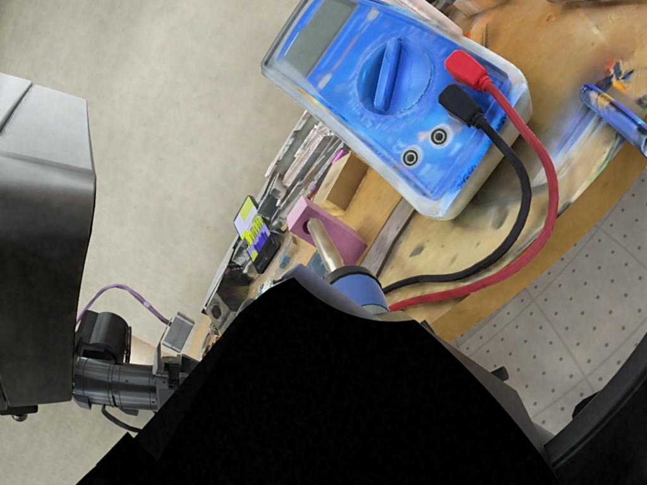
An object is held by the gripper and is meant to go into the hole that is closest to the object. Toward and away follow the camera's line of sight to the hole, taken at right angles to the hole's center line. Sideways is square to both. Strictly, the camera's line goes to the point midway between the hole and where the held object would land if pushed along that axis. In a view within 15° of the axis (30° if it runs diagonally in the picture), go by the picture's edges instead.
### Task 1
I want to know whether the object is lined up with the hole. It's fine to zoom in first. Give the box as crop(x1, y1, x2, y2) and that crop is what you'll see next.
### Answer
crop(240, 170, 340, 270)
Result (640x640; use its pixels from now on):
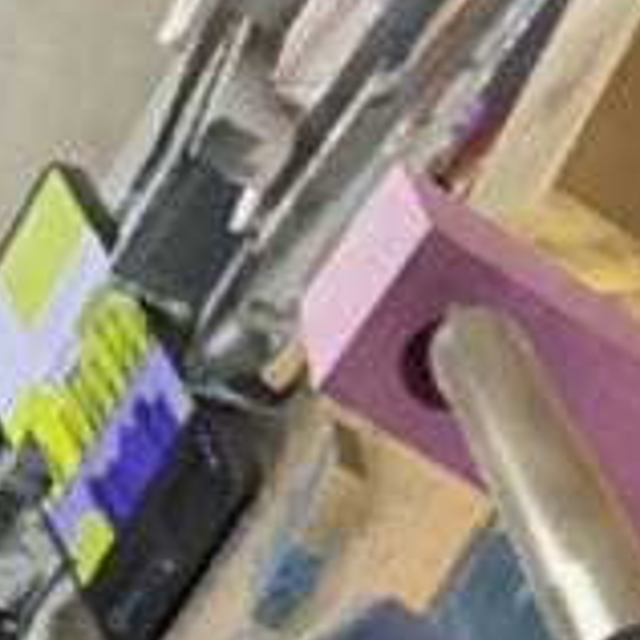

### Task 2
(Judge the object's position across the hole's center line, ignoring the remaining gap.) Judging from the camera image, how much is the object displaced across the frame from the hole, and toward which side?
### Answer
3.2 mm toward the right

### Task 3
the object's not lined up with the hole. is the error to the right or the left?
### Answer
to the right

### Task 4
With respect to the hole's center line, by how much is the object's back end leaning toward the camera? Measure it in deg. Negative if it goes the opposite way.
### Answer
-4

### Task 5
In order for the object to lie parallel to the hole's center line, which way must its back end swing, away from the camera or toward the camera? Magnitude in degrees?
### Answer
toward, 4 degrees

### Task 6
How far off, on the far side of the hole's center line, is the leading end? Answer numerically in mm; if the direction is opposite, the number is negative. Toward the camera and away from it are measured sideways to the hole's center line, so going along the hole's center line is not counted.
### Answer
-7.2

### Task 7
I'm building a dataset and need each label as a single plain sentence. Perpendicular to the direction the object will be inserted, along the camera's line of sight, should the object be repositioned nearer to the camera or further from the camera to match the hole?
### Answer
It should be repositioned further from the camera.

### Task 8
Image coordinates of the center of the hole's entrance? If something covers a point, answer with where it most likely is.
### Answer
(447, 364)

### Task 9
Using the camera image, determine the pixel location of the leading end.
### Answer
(453, 303)

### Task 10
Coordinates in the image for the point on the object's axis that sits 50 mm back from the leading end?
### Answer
(541, 478)

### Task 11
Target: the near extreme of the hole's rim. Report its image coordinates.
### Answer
(429, 321)

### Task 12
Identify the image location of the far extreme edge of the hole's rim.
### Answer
(465, 407)

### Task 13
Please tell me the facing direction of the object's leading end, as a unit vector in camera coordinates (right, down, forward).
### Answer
[-0.19, -0.38, 0.90]

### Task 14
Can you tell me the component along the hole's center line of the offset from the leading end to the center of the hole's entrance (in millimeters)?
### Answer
2.5 mm

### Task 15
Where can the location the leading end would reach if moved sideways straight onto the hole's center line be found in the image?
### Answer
(450, 371)

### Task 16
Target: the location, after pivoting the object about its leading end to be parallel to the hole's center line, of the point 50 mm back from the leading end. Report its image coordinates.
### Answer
(519, 450)
